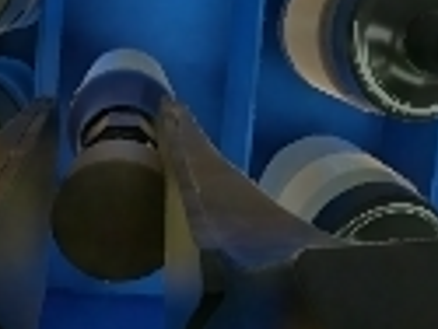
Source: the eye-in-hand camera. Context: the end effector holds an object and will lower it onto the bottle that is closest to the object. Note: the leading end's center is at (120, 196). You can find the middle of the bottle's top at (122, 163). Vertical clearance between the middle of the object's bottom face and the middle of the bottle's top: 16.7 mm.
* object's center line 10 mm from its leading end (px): (118, 210)
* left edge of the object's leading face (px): (60, 192)
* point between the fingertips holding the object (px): (120, 93)
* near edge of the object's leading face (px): (123, 138)
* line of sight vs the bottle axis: 15°
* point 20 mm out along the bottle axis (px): (120, 186)
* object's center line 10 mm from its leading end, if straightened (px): (119, 210)

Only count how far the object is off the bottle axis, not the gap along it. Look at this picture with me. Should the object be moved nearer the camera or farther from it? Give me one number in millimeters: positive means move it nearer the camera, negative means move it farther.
+3.3 mm

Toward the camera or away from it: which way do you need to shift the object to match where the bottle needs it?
Toward
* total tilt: 1°
